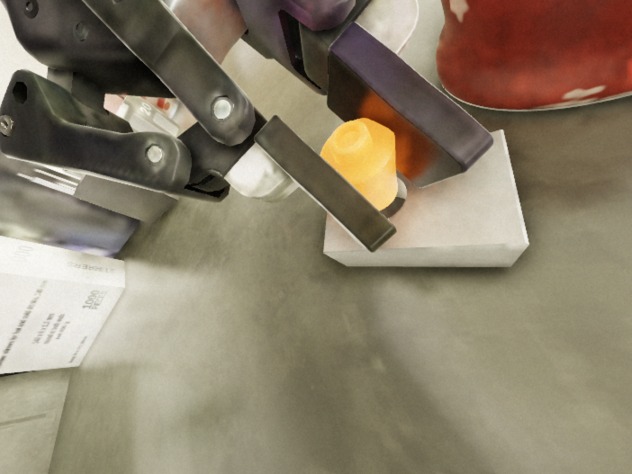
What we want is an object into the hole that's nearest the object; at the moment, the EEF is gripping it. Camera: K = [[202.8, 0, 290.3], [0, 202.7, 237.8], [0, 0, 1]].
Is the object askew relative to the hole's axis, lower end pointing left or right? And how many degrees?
Left, 3°
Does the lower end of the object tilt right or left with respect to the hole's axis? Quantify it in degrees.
Left, 3°
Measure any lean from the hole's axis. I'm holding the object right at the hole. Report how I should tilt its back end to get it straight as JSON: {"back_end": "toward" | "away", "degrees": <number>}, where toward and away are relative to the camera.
{"back_end": "away", "degrees": 7}
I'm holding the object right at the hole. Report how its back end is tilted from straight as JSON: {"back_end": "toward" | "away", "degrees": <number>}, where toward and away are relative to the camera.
{"back_end": "toward", "degrees": 7}
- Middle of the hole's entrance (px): [377, 197]
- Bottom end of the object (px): [371, 191]
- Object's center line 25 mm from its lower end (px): [350, 145]
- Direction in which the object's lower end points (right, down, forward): [0.53, 0.24, 0.81]
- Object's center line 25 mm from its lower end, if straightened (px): [340, 141]
